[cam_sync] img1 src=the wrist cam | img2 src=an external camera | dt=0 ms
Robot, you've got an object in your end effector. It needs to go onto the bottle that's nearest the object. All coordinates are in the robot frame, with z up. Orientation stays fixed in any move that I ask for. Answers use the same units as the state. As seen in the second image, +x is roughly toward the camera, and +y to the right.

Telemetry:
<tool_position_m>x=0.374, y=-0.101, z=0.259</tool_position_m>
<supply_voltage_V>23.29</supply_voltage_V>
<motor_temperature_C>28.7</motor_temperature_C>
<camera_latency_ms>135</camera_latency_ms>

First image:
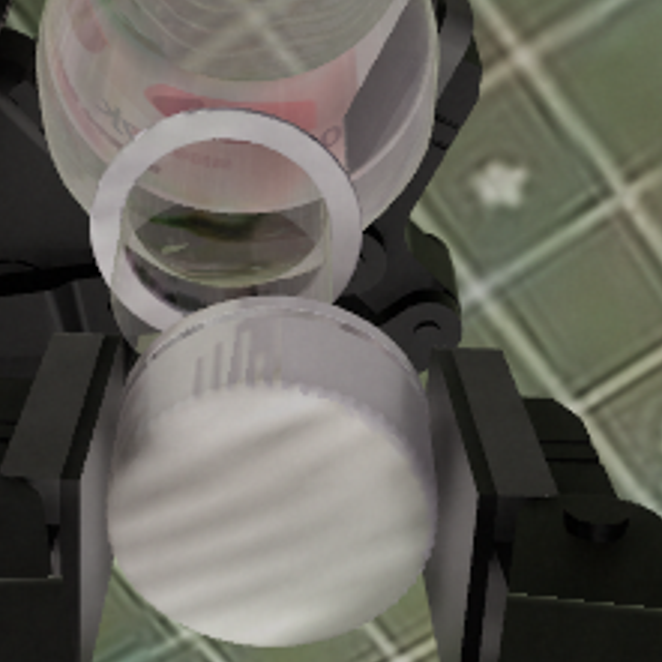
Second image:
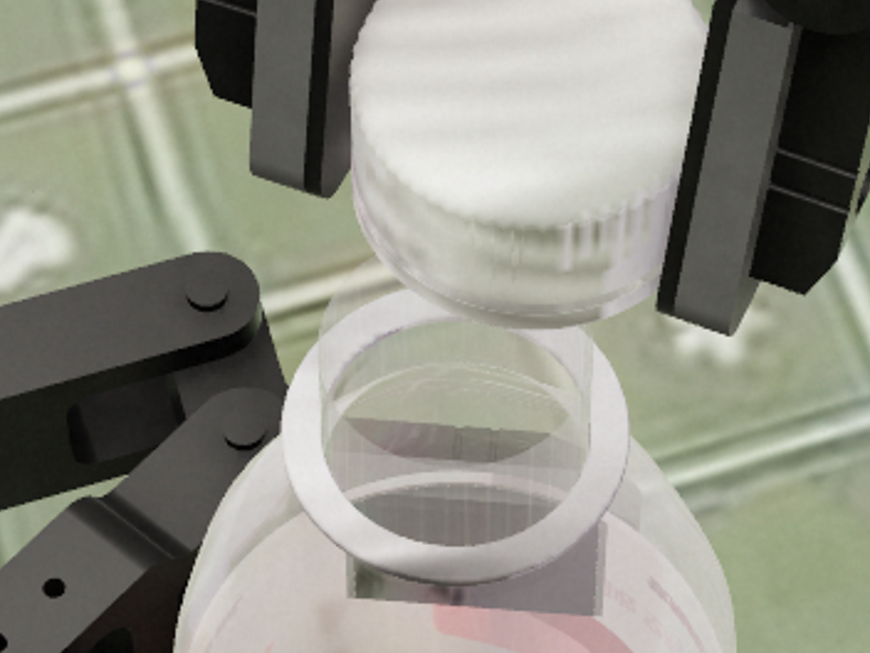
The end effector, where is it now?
x=0.374, y=-0.101, z=0.259

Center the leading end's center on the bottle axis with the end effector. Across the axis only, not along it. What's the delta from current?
x=0.001, y=-0.006, z=0.000
